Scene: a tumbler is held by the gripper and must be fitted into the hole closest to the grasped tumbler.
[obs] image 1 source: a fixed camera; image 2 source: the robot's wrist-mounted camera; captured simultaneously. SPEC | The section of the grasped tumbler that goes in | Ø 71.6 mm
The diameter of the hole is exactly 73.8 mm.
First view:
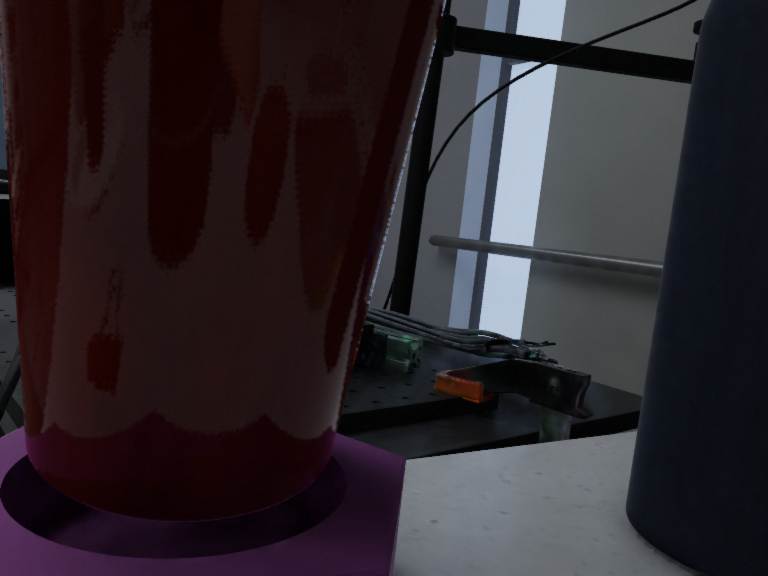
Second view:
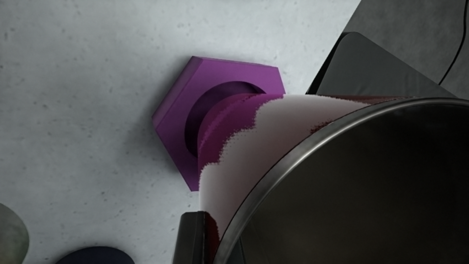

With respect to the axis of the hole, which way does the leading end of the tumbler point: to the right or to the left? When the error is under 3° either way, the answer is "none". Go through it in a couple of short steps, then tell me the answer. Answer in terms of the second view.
Leading end at (244,140)
50 mm back along its center line: (266,162)
If it were straight, that would be at (278,170)
The difference has a component of 11.4 px to the left
At about 1.61 px/mm, that's 11.4 / 1.61 = 7.1 mm
Its back end leans asin(7.1 / 50) = 8° that way, so its leading end points to the right
=> Right

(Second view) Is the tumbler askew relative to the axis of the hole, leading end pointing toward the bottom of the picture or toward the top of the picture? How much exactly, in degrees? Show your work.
Leading end at (244,140)
50 mm back along its center line: (266,162)
If it were straight, that would be at (278,170)
The difference has a component of 9.6 px toward the top of the picture
At about 1.6 px/mm, that's 9.6 / 1.6 = 6.0 mm
Its back end leans asin(6.0 / 50) = 7° that way, so its leading end points toward the bottom of the picture
=> Down, 7°

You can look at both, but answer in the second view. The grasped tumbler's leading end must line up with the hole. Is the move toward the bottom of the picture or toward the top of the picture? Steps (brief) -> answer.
Leading end at (244,140), hole at (233,130)
Gap along the axis ≈ 6.7 mm
Pushed straight in, it lands at (240,137)
Its miss has a component of 7.4 px toward the bottom of the picture
Scale that way ≈ 1.25 px/mm
Offset = 7.4 / 1.25 = 5.9 mm
=> Up
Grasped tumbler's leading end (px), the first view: (189,431)
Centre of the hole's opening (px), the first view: (186,471)
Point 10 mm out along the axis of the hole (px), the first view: (190,429)
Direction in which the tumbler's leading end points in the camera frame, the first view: [-0.18, 0.94, 0.28]
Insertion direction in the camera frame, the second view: [-0.35, -0.32, 0.88]
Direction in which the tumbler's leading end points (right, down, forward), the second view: [-0.21, -0.21, 0.95]
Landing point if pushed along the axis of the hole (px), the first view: (187,458)

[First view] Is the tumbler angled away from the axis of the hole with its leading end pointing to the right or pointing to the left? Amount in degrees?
Left, 1°

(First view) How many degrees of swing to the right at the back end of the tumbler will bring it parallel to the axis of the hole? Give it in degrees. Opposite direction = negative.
-1

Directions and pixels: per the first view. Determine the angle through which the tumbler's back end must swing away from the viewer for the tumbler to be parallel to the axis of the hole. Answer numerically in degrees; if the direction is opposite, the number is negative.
+11

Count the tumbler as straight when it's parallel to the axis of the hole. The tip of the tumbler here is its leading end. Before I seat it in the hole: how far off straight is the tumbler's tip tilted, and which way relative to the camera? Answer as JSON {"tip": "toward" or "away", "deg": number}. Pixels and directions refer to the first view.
{"tip": "away", "deg": 11}

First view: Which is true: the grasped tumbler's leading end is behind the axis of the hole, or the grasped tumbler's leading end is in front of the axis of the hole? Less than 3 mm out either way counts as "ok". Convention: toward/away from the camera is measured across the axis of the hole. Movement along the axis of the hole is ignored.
Behind
